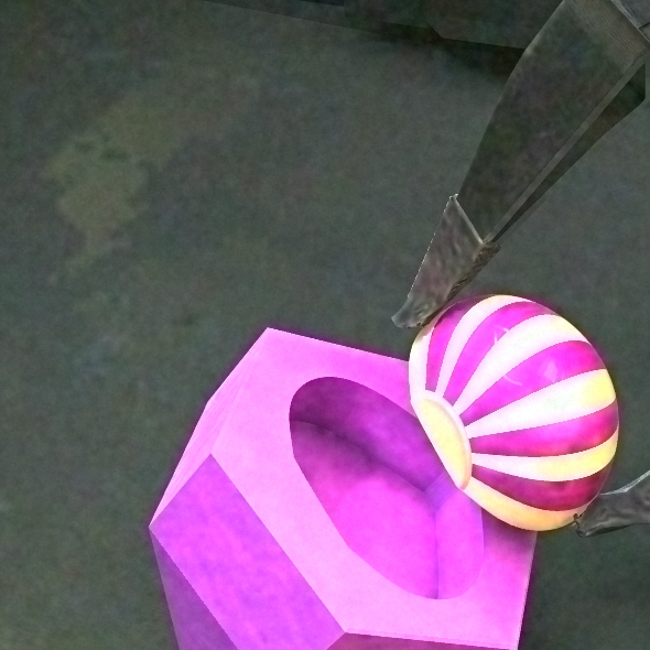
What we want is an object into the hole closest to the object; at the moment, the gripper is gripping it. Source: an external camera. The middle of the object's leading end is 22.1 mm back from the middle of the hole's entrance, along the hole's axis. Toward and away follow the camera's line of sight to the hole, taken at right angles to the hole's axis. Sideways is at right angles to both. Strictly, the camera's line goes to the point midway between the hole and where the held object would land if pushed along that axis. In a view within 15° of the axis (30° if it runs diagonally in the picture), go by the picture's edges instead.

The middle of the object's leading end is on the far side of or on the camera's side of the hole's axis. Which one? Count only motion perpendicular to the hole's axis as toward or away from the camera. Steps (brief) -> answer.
Leading end at (503, 420), hole at (390, 483)
Gap along the axis ≈ 22.1 mm
Pushed straight in, it lands at (447, 474)
Its miss has a component of 47.0 px away from the camera
Scale that way ≈ 2.56 px/mm
Offset = 47.0 / 2.56 = 18.4 mm
So: far side

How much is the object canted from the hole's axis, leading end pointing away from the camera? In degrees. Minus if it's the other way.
17

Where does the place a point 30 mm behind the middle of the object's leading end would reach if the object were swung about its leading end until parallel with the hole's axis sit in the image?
(588, 339)
